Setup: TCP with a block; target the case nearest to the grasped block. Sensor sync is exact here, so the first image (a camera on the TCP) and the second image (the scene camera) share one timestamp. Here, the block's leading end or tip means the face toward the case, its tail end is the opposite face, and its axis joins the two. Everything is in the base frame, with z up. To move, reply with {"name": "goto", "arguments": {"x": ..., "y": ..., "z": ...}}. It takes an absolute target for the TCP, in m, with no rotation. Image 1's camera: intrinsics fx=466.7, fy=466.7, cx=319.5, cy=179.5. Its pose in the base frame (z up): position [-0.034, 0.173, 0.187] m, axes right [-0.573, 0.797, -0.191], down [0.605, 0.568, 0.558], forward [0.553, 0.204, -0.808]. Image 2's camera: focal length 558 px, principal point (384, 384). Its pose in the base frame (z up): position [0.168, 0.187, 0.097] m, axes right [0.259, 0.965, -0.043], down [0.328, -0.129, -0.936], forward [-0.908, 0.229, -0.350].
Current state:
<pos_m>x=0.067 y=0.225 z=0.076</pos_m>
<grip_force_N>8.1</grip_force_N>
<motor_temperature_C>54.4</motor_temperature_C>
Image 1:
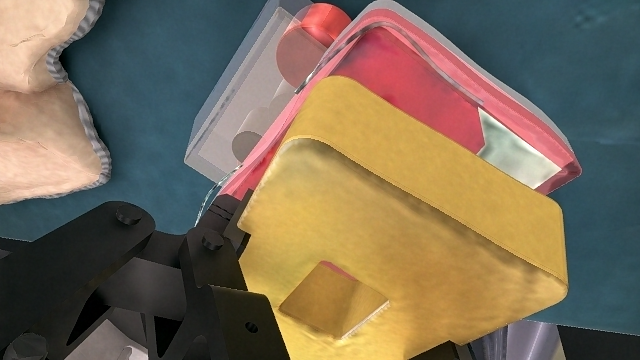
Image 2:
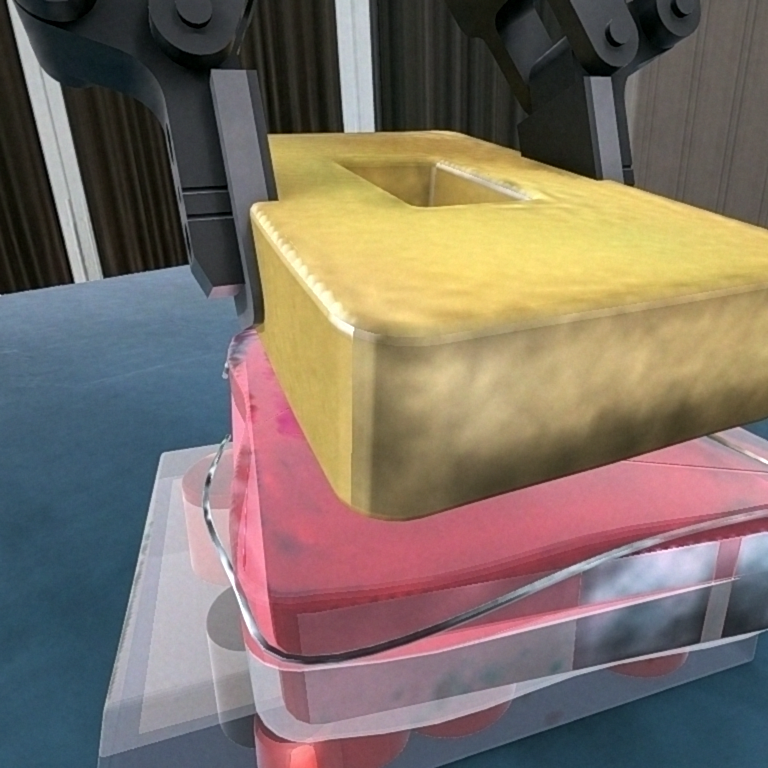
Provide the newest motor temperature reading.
54.4 C
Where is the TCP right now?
x=0.067 y=0.225 z=0.076
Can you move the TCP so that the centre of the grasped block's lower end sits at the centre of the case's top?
{"name": "goto", "arguments": {"x": 0.068, "y": 0.225, "z": 0.060}}
